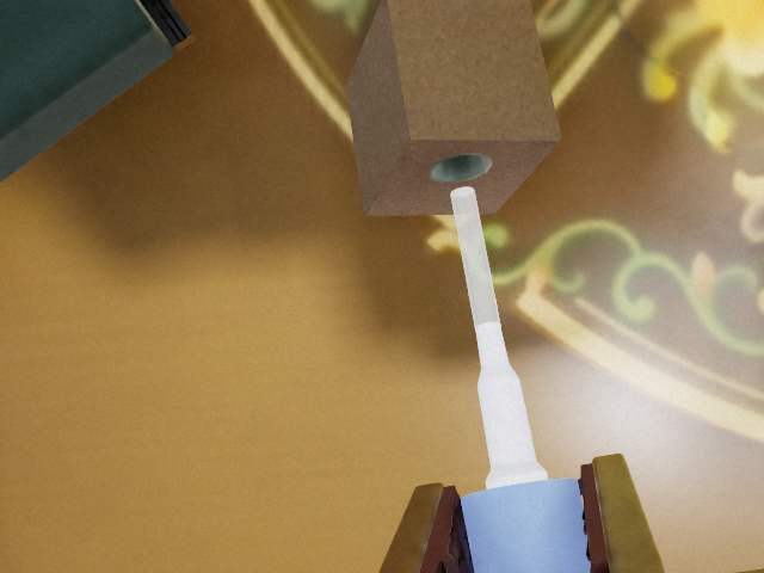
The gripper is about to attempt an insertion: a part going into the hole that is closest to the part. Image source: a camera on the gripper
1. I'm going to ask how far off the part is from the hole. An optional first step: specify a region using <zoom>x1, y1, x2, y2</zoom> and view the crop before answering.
<zoom>400, 120, 600, 320</zoom>
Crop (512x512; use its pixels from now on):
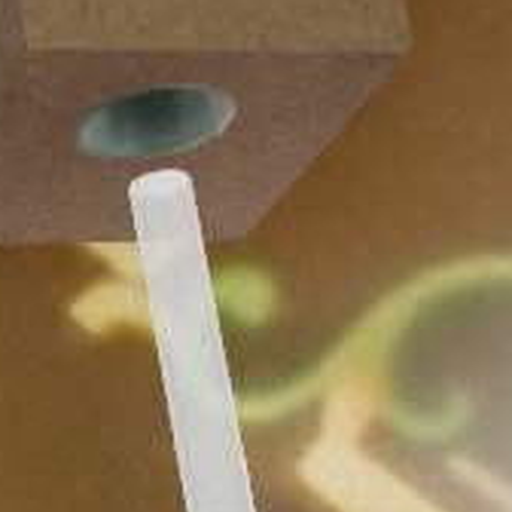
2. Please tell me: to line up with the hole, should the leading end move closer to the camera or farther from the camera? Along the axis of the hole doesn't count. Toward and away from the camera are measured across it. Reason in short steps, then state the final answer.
Leading end at (159, 183), hole at (154, 122)
Gap along the axis ≈ 2.9 mm
Pushed straight in, it lands at (153, 149)
Its miss has a component of 26.3 px farther from the camera
Scale that way ≈ 5.64 px/mm
Offset = 26.3 / 5.64 = 4.7 mm
Answer: closer
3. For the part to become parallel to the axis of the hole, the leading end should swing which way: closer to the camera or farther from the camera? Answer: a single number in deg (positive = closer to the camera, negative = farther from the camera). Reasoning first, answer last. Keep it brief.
If it were straight, the part would be seen about 66° from end-on
It's seen about 67° from end-on
Its back end leans 67 - 66 = 1° farther from the camera, so its leading end points closer to the camera
Answer: -1
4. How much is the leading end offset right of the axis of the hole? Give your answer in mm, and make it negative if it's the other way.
-0.4
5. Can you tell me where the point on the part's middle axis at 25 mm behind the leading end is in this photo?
(218, 498)
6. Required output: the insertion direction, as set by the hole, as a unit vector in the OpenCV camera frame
[-0.14, -0.94, 0.32]
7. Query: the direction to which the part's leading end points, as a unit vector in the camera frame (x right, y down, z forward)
[-0.14, -0.94, 0.31]
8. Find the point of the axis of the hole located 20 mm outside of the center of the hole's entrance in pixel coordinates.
(200, 374)
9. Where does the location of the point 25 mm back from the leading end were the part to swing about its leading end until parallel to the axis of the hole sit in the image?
(216, 497)
